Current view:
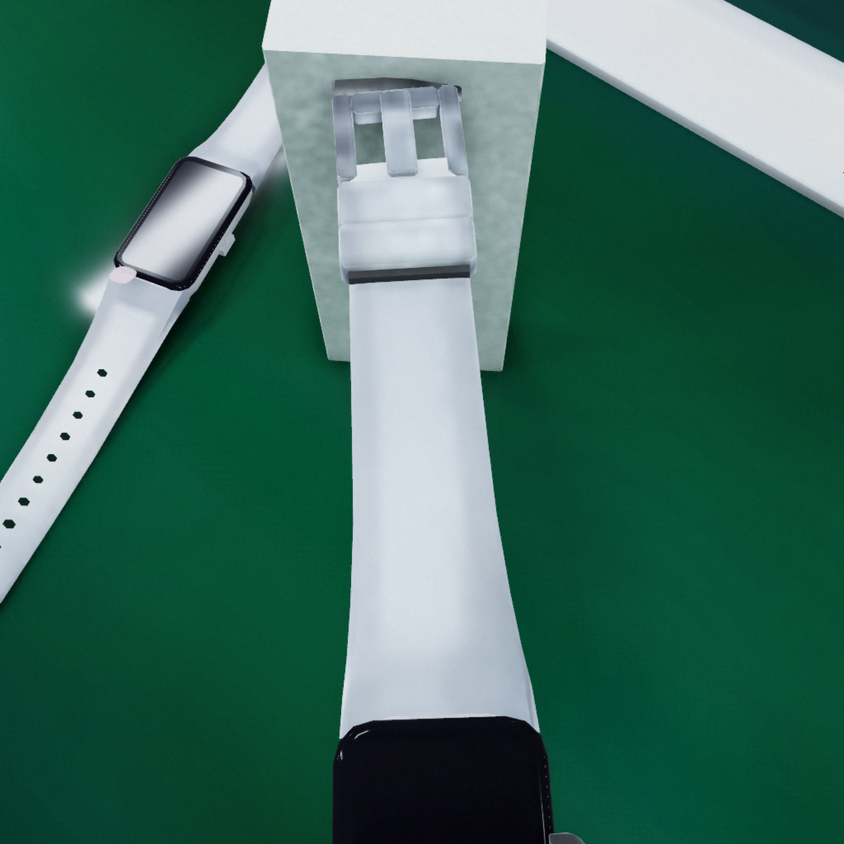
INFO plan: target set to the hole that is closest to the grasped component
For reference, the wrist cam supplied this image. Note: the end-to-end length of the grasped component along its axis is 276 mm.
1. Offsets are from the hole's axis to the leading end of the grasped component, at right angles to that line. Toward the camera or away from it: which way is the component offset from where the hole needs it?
Toward
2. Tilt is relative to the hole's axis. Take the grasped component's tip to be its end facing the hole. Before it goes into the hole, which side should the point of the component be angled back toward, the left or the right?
It should be angled back toward the right.
